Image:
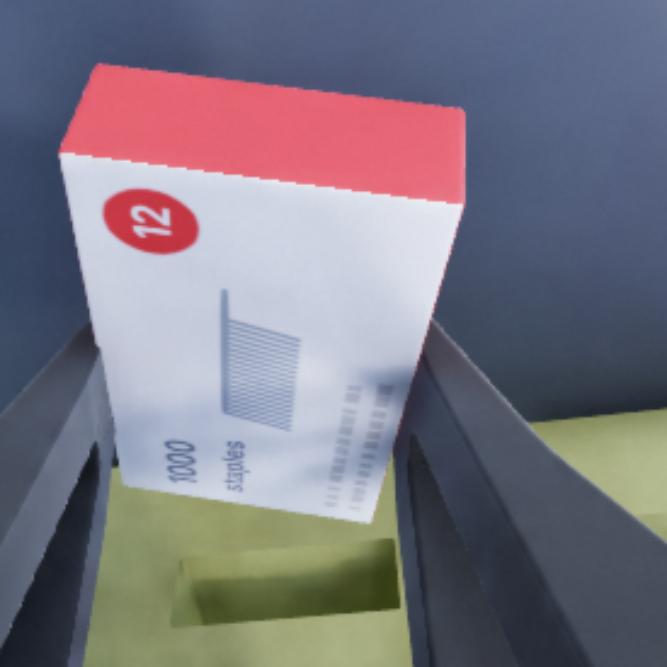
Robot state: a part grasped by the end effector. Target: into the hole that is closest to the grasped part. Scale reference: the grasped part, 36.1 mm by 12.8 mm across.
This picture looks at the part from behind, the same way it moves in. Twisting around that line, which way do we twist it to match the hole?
Counterclockwise.
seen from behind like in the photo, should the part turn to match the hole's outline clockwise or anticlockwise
anticlockwise
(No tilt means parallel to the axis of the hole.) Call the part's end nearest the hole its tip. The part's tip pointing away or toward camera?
away
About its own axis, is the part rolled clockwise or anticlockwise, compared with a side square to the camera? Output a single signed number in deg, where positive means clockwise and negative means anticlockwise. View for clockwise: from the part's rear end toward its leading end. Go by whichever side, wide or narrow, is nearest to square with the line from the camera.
7
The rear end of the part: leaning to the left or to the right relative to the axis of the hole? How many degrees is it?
8° right
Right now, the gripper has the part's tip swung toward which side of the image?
Left
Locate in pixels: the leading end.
[252, 464]
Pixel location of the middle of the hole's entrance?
[284, 582]
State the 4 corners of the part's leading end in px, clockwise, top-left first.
[143, 408], [377, 443], [371, 524], [122, 486]
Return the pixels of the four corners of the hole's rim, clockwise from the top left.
[179, 557], [394, 537], [401, 609], [169, 628]
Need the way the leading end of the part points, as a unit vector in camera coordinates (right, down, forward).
[-0.04, 0.66, 0.75]
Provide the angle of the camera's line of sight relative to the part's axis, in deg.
26
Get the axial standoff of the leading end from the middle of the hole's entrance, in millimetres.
27.2
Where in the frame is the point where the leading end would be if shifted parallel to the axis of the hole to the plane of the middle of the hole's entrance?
[284, 583]
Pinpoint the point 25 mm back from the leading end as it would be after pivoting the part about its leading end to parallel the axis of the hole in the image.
[217, 331]
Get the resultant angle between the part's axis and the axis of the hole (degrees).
22
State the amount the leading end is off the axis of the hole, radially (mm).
0.3
